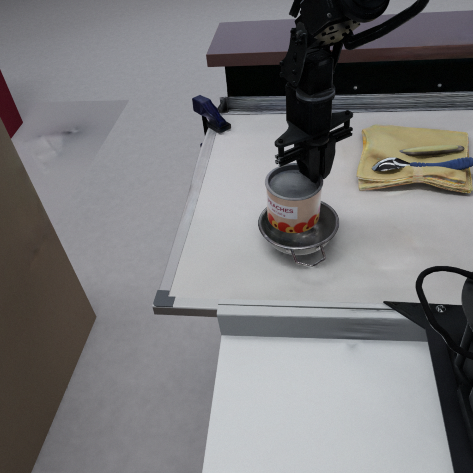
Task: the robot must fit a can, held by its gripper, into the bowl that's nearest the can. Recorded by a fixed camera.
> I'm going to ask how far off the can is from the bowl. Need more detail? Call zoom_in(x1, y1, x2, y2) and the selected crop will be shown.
zoom_in(210, 150, 370, 310)
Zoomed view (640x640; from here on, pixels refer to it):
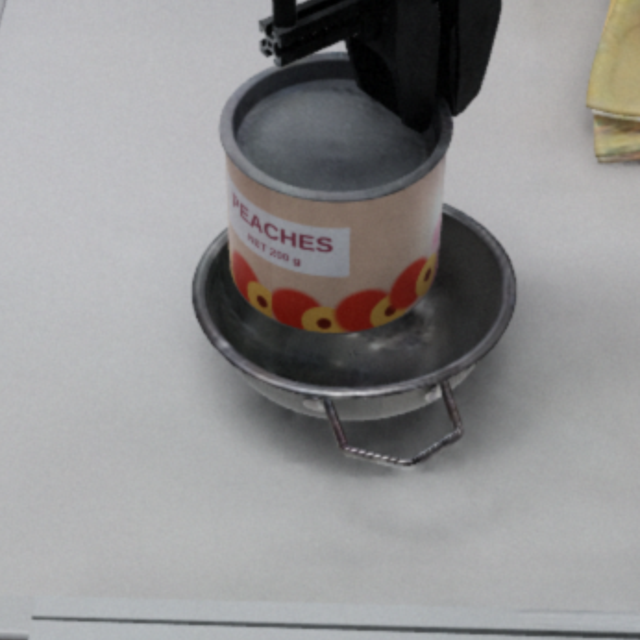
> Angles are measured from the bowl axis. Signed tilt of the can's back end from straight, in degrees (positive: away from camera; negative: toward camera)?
-4°
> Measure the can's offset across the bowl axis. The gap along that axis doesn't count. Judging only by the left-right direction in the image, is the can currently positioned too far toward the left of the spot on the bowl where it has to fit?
Yes
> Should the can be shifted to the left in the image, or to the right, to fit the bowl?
It should be shifted to the right.
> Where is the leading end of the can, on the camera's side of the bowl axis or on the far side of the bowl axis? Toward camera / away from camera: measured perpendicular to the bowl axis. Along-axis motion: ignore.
far side
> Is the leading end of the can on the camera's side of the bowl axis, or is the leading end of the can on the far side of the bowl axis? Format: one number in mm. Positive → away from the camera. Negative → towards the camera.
7
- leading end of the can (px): (333, 261)
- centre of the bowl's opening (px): (352, 284)
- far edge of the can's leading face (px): (333, 191)
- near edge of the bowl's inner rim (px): (354, 387)
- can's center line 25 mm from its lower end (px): (334, 201)
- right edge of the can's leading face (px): (437, 261)
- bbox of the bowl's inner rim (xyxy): [207, 192, 500, 385]
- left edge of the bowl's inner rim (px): (204, 286)
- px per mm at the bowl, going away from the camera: 2.1
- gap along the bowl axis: 4 mm
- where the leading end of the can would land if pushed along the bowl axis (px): (333, 270)
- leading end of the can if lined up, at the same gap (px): (352, 275)
